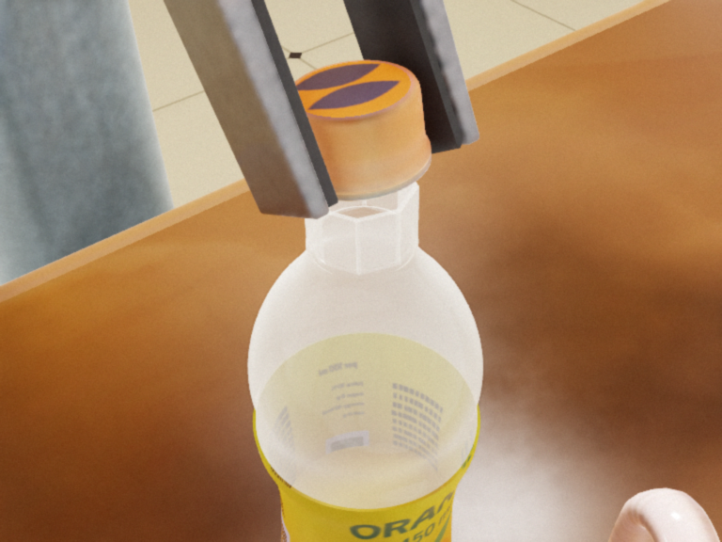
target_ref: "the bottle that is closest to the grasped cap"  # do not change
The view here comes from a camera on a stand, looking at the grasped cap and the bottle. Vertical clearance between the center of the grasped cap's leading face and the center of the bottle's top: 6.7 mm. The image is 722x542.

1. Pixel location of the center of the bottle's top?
[360, 185]

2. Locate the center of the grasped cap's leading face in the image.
[360, 163]

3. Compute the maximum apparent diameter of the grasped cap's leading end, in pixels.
142 px

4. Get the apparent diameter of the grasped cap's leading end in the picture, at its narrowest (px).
73 px

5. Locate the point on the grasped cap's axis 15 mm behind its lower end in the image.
[353, 107]

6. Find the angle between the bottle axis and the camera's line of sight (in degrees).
53.8°

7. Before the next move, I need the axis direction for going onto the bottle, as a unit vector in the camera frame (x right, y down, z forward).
[0.03, 0.75, 0.66]

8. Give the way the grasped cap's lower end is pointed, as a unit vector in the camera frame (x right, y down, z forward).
[0.11, 0.79, 0.61]

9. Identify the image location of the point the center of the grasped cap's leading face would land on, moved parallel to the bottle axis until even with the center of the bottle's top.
[361, 186]

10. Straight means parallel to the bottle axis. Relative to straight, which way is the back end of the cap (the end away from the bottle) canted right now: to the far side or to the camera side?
Far side

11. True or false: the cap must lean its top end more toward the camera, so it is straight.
True

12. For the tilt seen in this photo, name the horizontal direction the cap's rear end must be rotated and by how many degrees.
Right, 4.5°

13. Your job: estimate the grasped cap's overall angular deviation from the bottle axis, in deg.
5.9°
